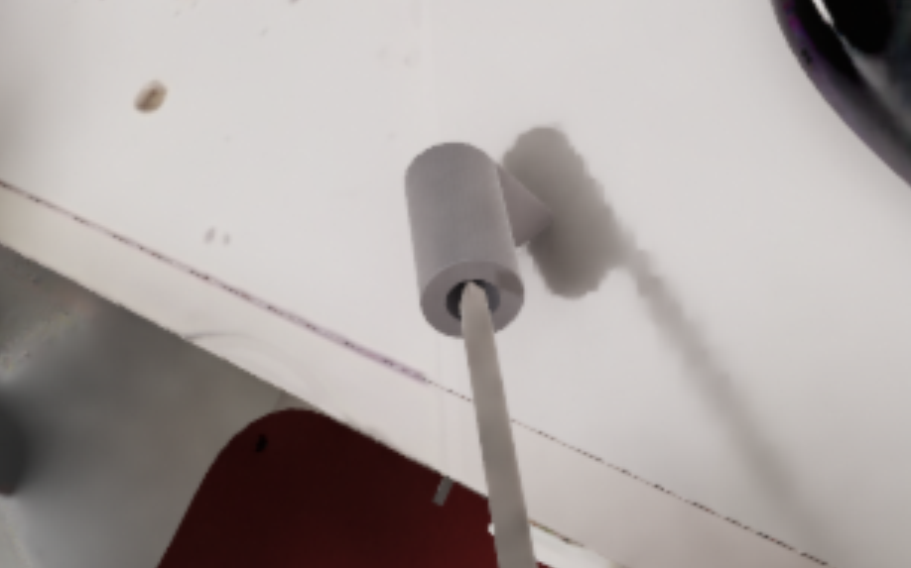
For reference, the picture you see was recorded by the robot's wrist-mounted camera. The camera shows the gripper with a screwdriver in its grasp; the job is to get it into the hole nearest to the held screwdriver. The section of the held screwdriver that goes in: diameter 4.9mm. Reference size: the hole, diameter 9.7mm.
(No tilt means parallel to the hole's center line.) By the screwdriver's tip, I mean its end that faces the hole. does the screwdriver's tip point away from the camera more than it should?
yes

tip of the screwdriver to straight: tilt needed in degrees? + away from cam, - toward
-2.4°

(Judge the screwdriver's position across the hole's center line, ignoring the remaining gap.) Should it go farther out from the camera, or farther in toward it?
Farther out from the camera, 9 mm.
